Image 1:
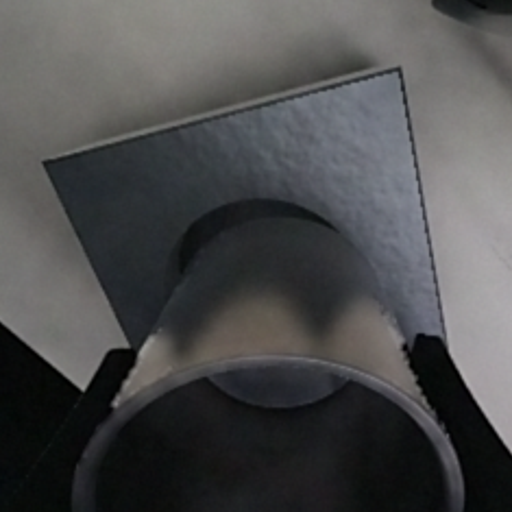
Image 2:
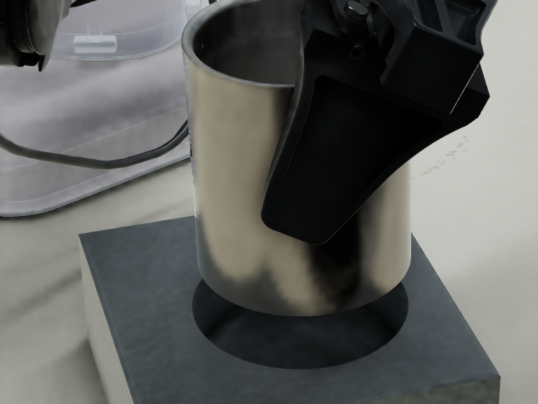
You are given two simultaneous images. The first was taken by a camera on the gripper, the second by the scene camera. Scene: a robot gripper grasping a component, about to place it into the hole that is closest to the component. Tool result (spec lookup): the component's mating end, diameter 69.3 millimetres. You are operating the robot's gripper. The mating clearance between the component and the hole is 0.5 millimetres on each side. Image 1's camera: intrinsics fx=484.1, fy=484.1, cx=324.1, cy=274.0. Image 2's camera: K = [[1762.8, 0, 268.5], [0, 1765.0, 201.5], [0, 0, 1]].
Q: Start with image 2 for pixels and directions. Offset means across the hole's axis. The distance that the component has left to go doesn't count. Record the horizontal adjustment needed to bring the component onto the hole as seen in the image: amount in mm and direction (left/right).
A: 1.4 mm left

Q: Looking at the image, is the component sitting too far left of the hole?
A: No

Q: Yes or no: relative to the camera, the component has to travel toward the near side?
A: Yes
